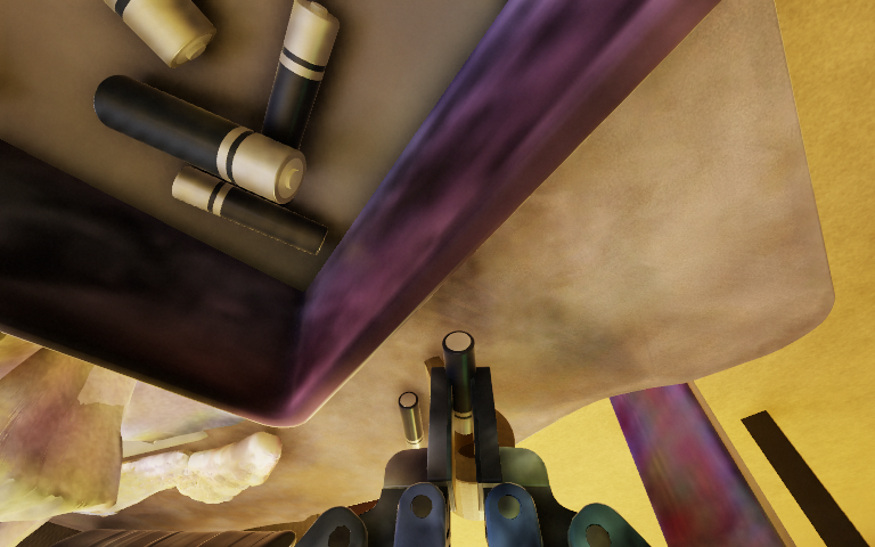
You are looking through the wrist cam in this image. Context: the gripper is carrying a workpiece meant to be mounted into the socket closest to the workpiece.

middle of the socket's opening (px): (471, 438)
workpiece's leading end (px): (465, 423)
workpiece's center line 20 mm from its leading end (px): (462, 390)
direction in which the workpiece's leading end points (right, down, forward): [0.09, 0.81, 0.59]
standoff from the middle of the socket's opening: 3.8 mm
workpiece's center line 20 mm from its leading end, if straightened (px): (462, 391)
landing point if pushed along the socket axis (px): (465, 429)
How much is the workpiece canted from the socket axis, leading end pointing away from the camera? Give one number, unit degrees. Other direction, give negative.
-2
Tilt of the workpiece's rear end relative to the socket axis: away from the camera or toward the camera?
away
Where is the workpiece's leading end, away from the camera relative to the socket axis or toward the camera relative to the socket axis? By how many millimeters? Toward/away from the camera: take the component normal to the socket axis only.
3.9 mm away
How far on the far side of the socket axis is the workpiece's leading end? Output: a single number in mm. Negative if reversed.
3.9
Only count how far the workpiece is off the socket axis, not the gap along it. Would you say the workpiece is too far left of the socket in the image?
Yes
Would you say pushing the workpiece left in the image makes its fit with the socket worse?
Yes
